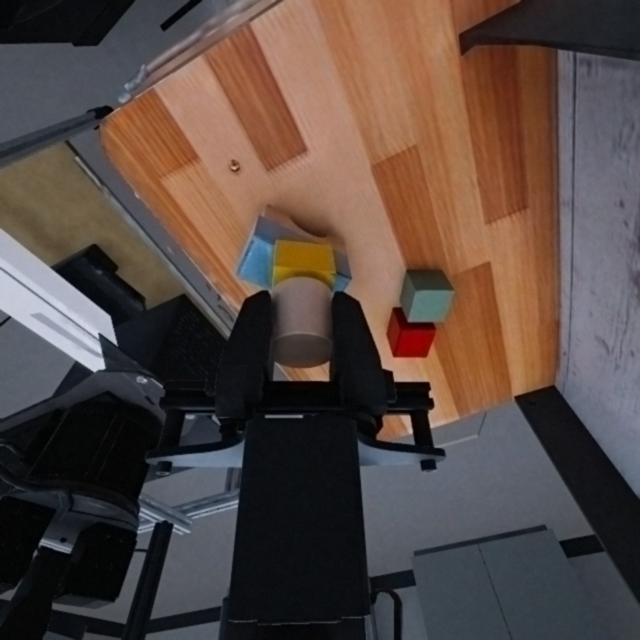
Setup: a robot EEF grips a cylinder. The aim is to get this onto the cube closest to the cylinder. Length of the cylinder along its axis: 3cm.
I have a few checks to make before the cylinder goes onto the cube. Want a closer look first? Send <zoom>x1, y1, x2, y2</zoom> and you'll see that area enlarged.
<zoom>220, 210, 390, 380</zoom>
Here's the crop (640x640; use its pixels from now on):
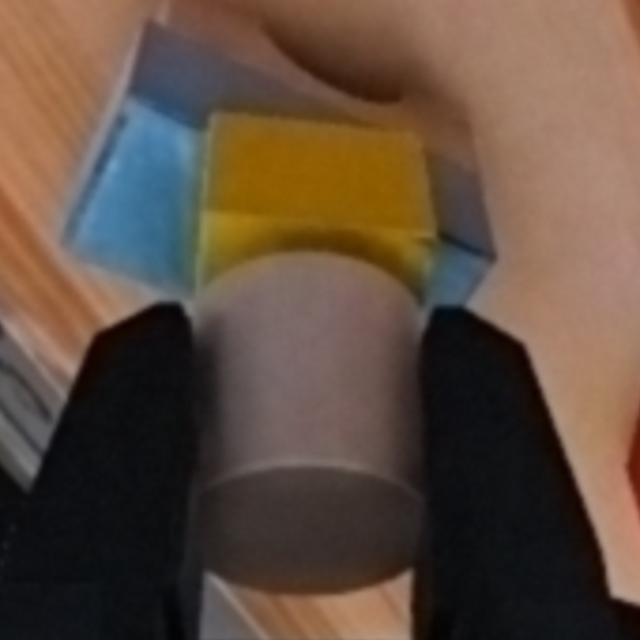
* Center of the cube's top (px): (308, 322)
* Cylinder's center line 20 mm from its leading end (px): (304, 459)
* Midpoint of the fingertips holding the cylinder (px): (308, 368)
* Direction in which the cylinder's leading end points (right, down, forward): [-0.02, -0.81, 0.59]
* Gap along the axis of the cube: 5.4 mm
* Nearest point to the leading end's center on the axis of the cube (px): (308, 346)
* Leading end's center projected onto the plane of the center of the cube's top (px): (305, 301)
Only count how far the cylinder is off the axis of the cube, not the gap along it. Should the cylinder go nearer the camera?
No
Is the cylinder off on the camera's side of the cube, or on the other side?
the camera's side
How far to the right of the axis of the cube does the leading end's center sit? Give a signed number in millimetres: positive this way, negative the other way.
-0.3
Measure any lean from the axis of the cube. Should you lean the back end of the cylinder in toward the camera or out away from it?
toward
